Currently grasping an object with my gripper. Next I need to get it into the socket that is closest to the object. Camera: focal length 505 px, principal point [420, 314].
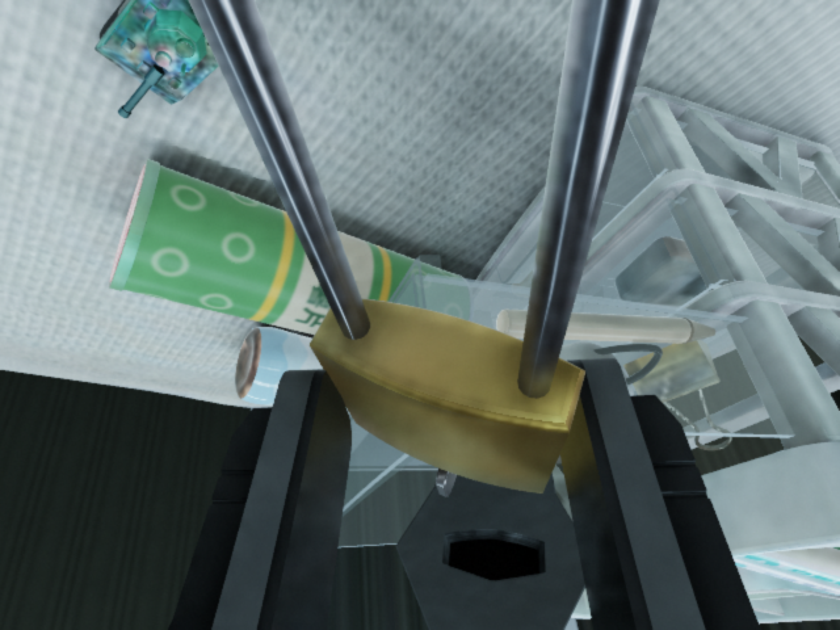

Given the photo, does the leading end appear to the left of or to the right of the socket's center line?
left
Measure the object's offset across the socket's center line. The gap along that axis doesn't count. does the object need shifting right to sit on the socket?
yes
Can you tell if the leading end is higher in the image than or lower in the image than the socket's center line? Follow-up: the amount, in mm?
higher, 7 mm
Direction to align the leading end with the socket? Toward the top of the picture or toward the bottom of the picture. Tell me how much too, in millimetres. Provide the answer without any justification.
down, 7 mm
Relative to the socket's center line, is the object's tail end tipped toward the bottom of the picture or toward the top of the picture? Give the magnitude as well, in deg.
up, 1°
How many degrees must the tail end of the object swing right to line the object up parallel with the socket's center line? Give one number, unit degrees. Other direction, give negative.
-1
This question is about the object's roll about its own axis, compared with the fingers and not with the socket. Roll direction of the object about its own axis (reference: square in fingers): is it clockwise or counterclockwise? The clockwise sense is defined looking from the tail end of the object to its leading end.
clockwise
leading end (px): [455, 466]
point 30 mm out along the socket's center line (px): [492, 545]
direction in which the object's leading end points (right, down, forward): [0.10, 0.53, 0.84]
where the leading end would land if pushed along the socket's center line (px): [474, 535]
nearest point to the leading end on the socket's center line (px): [491, 499]
